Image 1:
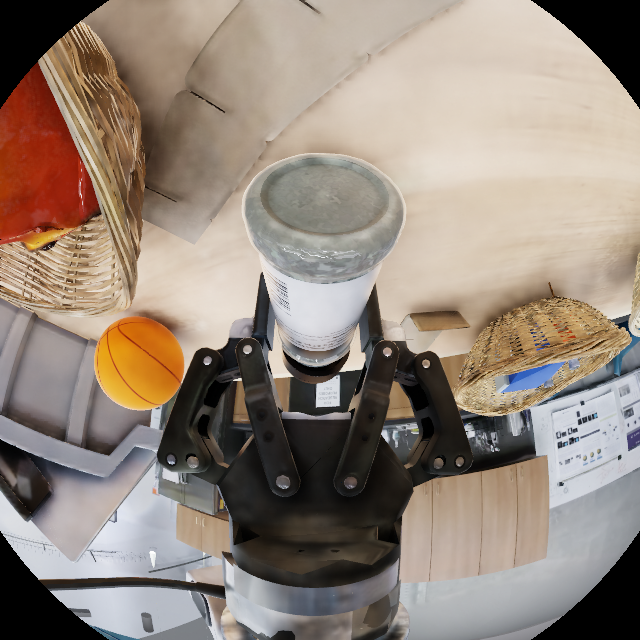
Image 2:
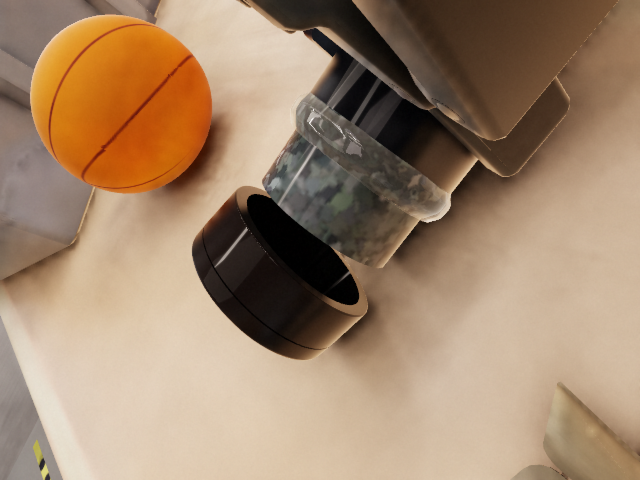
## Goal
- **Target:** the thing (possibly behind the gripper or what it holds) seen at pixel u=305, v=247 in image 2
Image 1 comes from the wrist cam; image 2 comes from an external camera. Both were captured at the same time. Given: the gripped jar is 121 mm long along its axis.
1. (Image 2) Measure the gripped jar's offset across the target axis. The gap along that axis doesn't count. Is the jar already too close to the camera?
No
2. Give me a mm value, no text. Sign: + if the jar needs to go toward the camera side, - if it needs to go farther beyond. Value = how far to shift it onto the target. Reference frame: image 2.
1
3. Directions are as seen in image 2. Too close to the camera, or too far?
Too far.
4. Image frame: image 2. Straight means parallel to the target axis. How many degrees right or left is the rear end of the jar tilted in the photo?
9° left.
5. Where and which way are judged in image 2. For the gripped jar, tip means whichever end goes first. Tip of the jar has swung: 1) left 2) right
2
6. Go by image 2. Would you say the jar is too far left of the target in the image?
Yes
